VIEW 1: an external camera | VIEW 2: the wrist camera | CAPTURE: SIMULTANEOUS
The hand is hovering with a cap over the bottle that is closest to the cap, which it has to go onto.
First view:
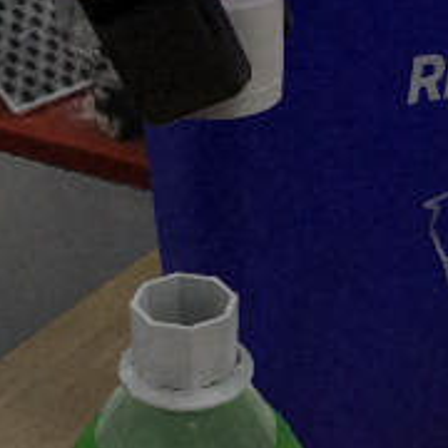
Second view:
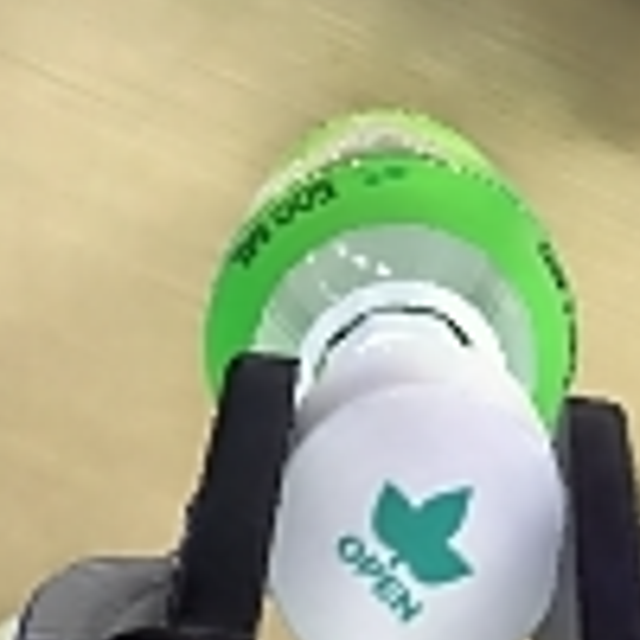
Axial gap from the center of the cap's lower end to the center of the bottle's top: 49 mm
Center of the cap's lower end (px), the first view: [206, 92]
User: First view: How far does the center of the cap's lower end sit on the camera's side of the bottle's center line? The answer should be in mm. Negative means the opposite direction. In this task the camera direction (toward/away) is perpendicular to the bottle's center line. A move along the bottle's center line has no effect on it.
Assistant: 1
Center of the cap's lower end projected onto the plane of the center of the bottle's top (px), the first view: [208, 301]
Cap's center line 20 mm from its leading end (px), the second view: [417, 534]
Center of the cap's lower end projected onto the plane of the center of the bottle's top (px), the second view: [402, 377]
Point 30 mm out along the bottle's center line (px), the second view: [408, 479]
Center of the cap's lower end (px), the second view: [412, 475]
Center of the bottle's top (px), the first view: [184, 300]
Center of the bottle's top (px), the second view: [402, 418]
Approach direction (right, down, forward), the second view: [-0.13, 0.02, 0.99]
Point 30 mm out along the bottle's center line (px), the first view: [180, 179]
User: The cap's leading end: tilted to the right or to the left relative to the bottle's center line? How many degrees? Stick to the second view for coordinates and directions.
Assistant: 0 deg
